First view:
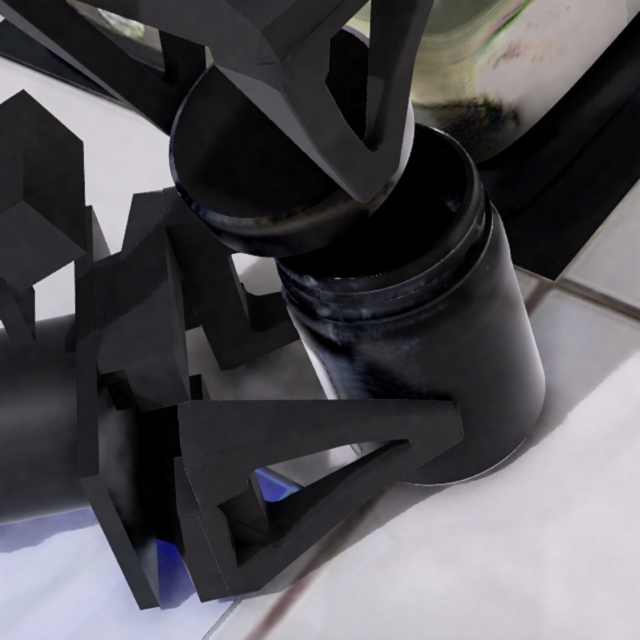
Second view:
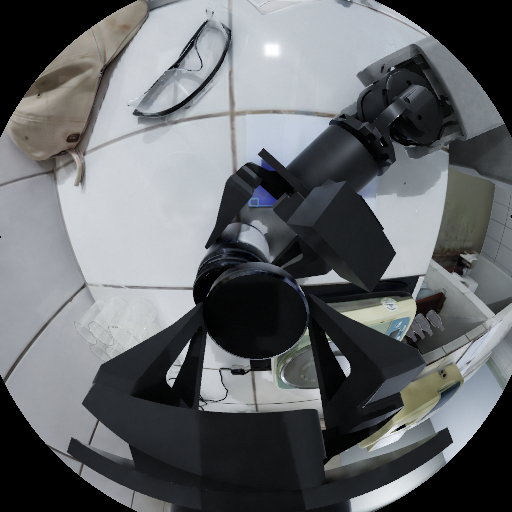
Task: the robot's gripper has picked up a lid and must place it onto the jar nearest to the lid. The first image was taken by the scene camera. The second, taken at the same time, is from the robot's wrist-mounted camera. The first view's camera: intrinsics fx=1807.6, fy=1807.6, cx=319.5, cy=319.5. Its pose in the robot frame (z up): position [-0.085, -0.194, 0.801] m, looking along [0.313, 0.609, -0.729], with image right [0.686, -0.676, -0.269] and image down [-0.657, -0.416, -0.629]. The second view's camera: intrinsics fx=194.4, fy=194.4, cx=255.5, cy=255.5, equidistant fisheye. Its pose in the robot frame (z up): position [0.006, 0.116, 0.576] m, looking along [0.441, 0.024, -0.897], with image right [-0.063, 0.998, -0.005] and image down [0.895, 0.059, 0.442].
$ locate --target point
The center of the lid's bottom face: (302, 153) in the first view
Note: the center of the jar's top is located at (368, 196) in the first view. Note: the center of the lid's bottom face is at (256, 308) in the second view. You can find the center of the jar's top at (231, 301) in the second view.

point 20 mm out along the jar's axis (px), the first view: (349, 143)
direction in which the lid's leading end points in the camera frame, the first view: [0.41, 0.47, 0.78]
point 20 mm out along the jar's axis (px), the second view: (227, 320)
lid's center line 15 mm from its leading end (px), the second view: (256, 320)
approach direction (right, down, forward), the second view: [0.00, -0.44, 0.90]
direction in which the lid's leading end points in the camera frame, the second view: [0.00, -0.24, 0.97]
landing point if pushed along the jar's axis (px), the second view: (256, 298)
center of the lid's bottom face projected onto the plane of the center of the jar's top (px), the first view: (313, 180)

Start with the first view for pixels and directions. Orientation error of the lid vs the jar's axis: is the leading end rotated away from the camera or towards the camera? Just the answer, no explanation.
away

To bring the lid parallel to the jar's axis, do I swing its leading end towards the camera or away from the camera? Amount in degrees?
towards, 7°

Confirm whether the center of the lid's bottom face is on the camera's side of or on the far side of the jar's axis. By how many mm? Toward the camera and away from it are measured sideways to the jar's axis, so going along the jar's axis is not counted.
far side, 13.5 mm

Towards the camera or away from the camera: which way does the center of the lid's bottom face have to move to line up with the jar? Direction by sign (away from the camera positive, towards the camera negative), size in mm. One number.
-13.5

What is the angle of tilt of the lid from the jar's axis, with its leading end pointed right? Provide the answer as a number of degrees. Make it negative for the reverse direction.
10

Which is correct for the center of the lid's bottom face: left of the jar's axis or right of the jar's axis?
left

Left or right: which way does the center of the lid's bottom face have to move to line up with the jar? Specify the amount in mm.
right, 12.4 mm

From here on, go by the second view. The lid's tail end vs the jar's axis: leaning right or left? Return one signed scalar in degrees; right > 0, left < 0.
-1
